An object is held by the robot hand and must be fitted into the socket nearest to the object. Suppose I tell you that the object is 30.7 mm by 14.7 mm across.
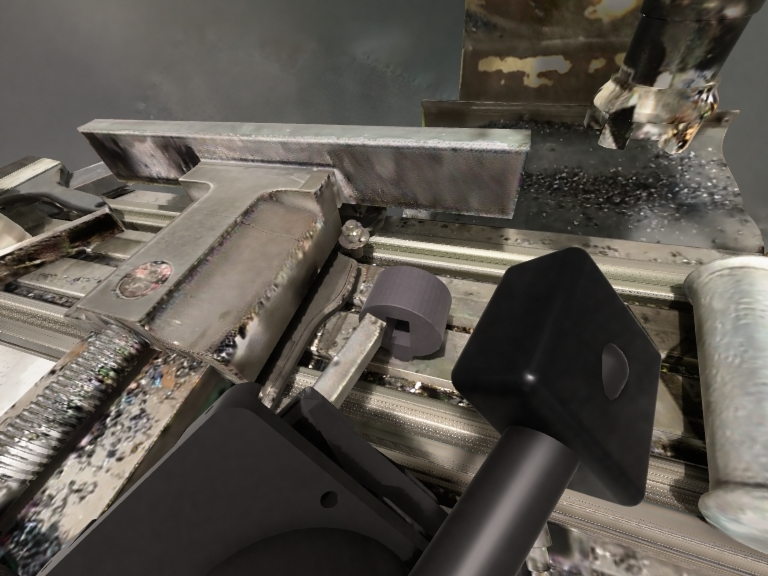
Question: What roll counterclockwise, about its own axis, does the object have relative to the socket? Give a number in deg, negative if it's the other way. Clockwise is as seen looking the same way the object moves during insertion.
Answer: -14
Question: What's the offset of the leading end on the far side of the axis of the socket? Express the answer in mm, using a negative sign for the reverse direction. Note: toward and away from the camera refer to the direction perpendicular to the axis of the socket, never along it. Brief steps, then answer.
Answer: Leading end at (374, 329), socket at (398, 332)
Gap along the axis ≈ 6.7 mm
Pushed straight in, it lands at (377, 321)
Its miss has a component of 2.2 px closer to the camera
Scale that way ≈ 0.74 px/mm
Offset = 2.2 / 0.74 = 3.0 mm
Final answer: -3.0
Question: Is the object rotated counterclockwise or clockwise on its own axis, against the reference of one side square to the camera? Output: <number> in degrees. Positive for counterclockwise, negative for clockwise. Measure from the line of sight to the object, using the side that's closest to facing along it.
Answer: 11
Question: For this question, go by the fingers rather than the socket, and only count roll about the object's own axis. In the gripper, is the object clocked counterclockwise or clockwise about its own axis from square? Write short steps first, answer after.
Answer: Across its leading end, its midline runs from (365, 324) to (383, 334)
Square in the fingers, that would run from (367, 322) to (381, 336)
So it's rolled about 30° counterclockwise
Final answer: Counterclockwise
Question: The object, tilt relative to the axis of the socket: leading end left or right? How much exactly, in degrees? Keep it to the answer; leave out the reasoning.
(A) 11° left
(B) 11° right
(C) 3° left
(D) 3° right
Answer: B
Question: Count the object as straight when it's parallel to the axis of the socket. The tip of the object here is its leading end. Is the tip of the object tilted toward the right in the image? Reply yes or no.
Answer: yes
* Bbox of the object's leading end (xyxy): [363, 312, 386, 345]
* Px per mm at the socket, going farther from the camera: 0.7
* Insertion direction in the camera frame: [0.32, -0.73, 0.61]
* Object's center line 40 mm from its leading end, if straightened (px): (352, 382)
